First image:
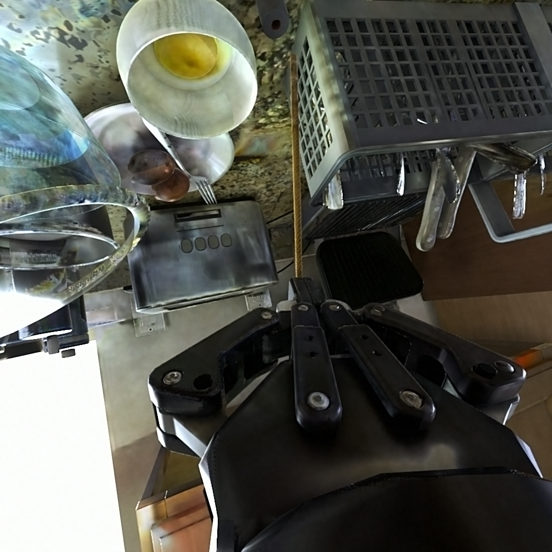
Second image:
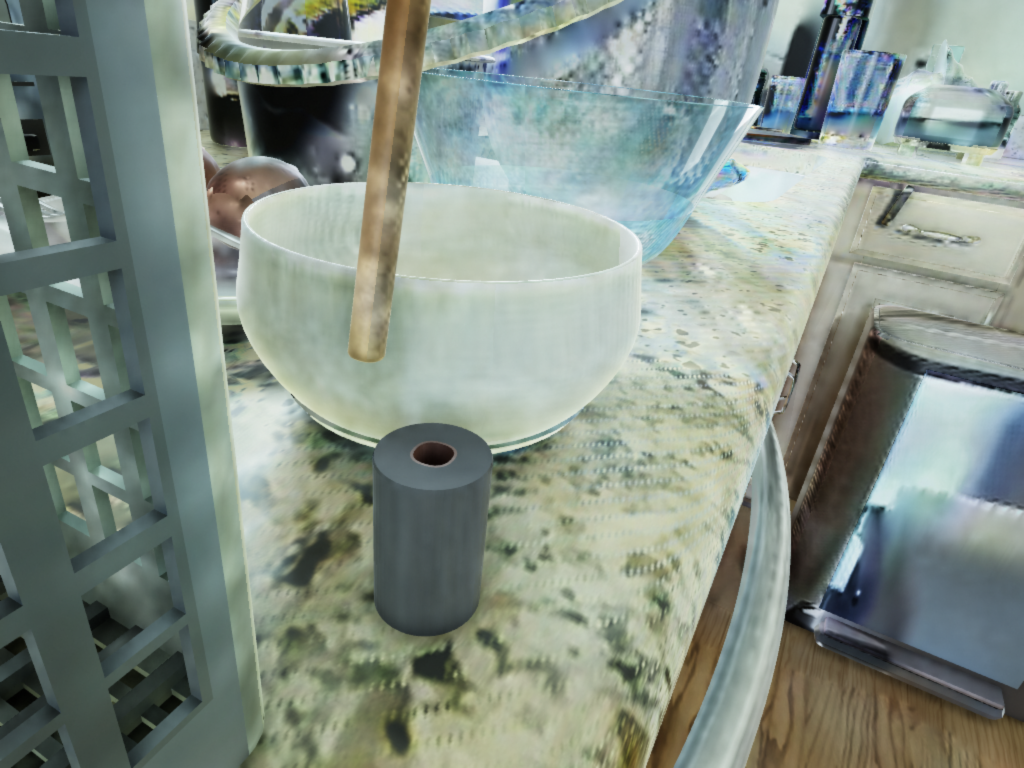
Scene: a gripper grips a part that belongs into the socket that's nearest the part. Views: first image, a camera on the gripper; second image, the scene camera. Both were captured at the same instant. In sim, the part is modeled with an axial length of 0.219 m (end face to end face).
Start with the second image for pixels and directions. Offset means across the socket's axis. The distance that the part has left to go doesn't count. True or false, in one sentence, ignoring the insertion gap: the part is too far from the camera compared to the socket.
False, it is not too far from the camera.

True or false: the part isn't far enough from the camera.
True

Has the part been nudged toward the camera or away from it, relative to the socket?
Toward it

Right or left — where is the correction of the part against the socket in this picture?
Right

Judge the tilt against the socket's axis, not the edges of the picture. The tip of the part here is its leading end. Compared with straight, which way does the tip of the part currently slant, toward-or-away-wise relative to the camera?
Toward the camera

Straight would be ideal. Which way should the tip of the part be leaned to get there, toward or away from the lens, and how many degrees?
Away from the lens, 10°

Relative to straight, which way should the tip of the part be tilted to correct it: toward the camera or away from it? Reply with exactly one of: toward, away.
away

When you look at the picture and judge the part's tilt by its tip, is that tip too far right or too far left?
The tip is too far left.

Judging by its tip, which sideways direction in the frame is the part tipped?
Left
